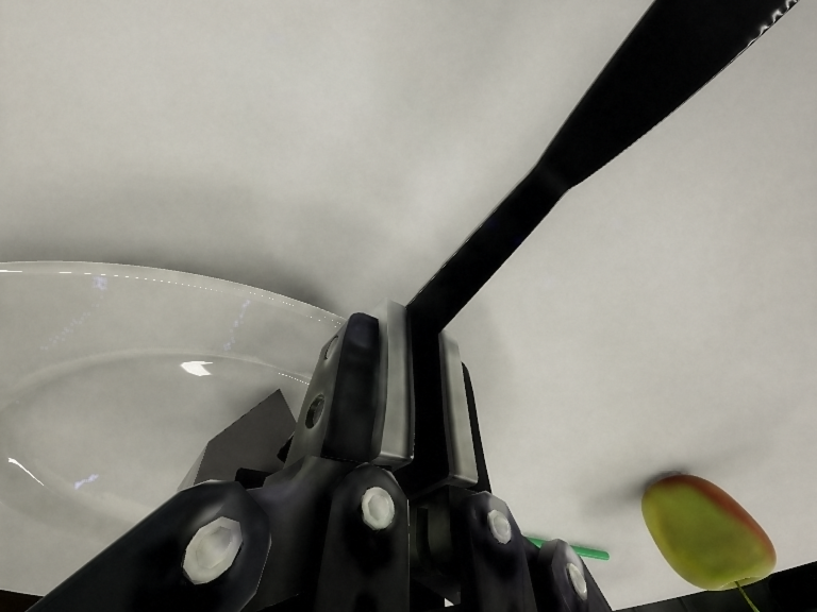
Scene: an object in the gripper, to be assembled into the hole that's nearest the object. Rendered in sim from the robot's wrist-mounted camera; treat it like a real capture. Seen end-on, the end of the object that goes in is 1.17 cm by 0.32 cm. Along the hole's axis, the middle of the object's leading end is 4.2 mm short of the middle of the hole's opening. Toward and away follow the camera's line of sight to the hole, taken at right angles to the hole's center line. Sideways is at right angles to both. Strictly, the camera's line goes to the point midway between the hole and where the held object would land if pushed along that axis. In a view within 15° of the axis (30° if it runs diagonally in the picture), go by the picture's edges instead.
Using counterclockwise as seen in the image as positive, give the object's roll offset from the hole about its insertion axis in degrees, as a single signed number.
-22
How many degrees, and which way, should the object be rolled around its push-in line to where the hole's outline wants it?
22° counterclockwise.
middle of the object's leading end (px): (291, 461)
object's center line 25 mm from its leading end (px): (326, 422)
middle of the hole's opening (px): (261, 483)
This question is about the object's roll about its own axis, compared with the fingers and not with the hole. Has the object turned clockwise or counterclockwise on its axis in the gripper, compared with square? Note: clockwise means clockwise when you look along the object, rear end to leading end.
clockwise
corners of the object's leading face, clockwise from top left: (279, 449), (306, 466), (302, 474), (274, 456)
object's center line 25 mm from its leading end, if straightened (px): (327, 421)
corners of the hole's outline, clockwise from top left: (237, 467), (287, 475), (283, 500), (231, 493)
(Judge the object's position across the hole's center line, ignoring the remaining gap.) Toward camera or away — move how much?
9.3 mm toward the camera.
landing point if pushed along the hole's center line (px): (285, 467)
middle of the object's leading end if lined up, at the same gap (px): (266, 477)
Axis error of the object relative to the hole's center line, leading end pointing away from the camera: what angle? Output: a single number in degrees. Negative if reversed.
1
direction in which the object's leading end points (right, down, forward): [-0.59, 0.69, 0.43]
